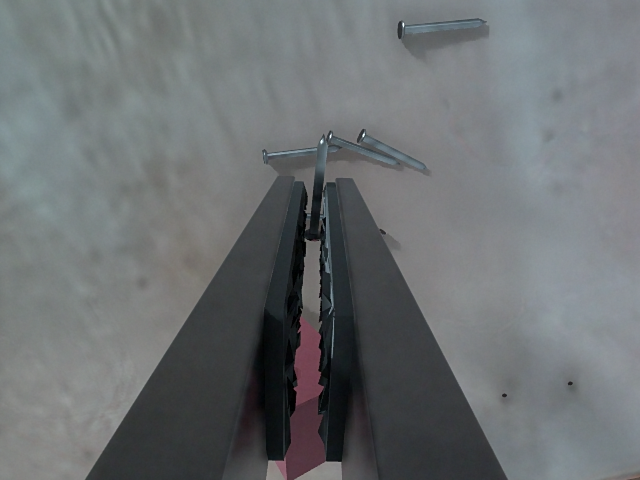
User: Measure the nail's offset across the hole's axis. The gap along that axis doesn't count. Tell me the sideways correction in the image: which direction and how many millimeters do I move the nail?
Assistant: Left, 7 mm

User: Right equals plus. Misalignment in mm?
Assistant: 7 mm

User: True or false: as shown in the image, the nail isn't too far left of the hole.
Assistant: True

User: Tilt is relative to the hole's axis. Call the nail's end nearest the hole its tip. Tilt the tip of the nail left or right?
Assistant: Right

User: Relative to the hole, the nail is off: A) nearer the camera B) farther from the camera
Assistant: B

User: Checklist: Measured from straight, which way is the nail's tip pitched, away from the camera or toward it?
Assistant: The tip is pitched 11.0° away from the camera.
